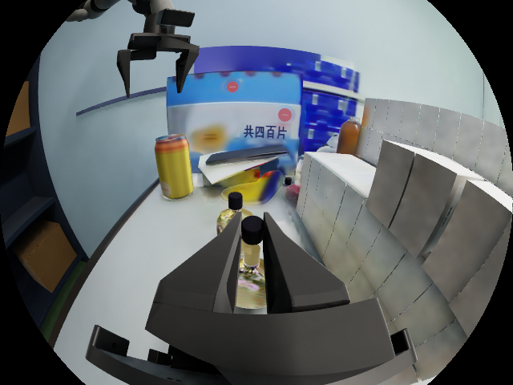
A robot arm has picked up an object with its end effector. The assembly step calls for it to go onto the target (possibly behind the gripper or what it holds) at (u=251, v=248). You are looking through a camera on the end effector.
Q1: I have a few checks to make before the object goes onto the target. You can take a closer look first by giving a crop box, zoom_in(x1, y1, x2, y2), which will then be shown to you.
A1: zoom_in(210, 190, 310, 290)
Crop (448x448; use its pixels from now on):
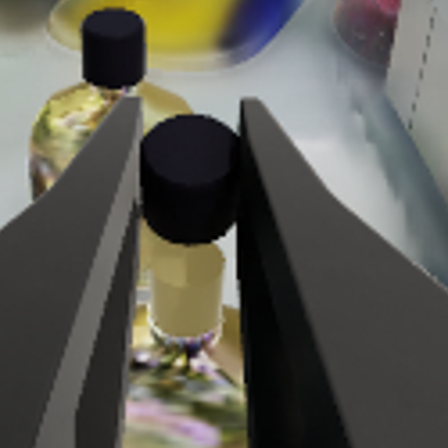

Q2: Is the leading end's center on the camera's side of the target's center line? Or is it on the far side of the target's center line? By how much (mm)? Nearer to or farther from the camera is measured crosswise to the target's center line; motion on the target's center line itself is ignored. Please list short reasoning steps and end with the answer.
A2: Leading end at (190, 206), target at (187, 259)
Gap along the axis ≈ 5.3 mm
Pushed straight on, it lands at (189, 231)
Its miss has a component of 28.1 px away from the camera
Scale that way ≈ 4.5 px/mm
Offset = 28.1 / 4.5 = 6.2 mm
Final answer: Far side, 6.2 mm

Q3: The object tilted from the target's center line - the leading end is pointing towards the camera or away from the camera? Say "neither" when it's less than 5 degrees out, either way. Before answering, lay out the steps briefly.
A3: Leading end at (190, 206)
10 mm back along its center line: (191, 165)
If it were straight, that would be at (191, 155)
The difference has a component of 9.2 px towards the camera
At about 4.28 px/mm, that's 9.2 / 4.28 = 2.1 mm
Its upper end leans asin(2.1 / 10) = 12° that way, so its leading end points away from the camera
Final answer: Away
